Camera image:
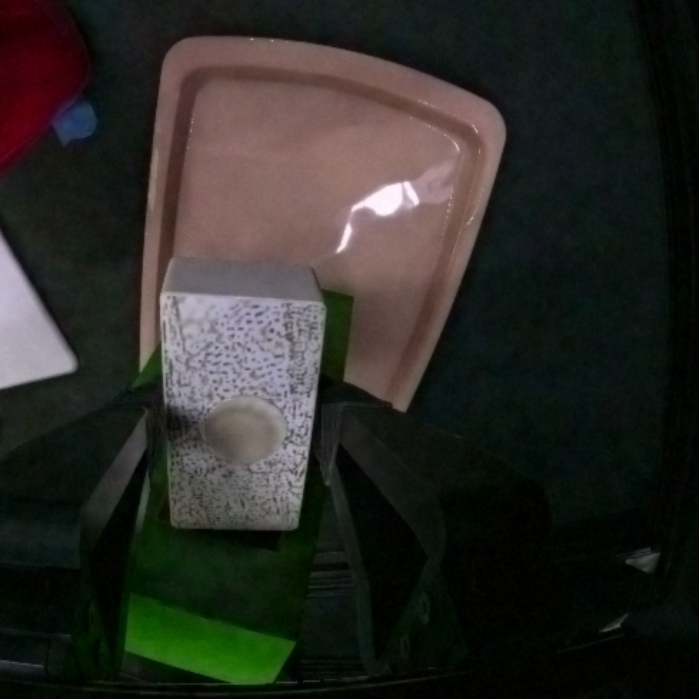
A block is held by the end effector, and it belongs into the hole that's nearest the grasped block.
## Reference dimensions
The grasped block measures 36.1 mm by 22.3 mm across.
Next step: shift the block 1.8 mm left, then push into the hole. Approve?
Not yet. Tilt the block's back end 6.5° right and 6.5° toward the camera, pivoting on its leading end. Roll it 13.4° clockwise, as seen from its back end. Then make that move, and guide it straight in.
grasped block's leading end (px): (234, 503)
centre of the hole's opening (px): (227, 507)
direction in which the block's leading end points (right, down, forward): [-0.01, 0.86, 0.50]
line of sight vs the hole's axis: 36.7°
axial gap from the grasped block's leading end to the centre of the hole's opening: 2.9 mm
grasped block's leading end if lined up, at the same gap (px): (228, 501)
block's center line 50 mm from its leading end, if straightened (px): (260, 377)
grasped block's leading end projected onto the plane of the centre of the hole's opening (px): (233, 509)
